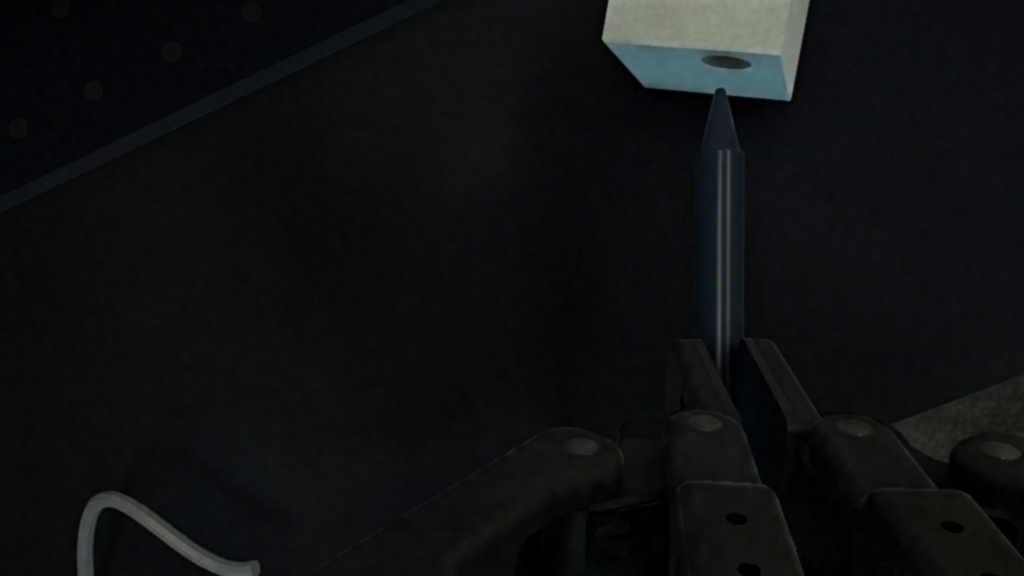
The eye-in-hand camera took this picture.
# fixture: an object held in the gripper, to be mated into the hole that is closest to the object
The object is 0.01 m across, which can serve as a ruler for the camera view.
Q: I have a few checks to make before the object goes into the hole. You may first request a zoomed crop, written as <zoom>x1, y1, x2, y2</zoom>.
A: <zoom>590, 0, 870, 280</zoom>
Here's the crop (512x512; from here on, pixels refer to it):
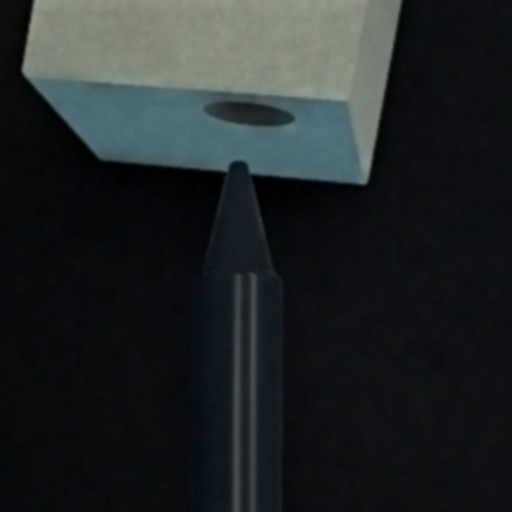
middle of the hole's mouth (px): [248, 114]
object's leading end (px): [238, 162]
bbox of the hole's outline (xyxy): [202, 101, 294, 126]
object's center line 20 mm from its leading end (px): [237, 330]
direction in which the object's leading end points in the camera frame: [0.04, -0.99, 0.12]
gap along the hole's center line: 7.2 mm
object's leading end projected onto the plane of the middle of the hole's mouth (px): [249, 100]

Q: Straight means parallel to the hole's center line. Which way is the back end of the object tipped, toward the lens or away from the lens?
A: Toward the lens

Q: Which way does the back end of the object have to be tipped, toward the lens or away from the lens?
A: Away from the lens

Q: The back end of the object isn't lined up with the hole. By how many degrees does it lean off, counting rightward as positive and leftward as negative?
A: +9.3°

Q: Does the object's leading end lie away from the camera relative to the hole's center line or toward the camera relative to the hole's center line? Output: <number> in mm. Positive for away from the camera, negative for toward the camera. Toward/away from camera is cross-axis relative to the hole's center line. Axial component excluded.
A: -6.3
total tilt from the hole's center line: 12.5 deg
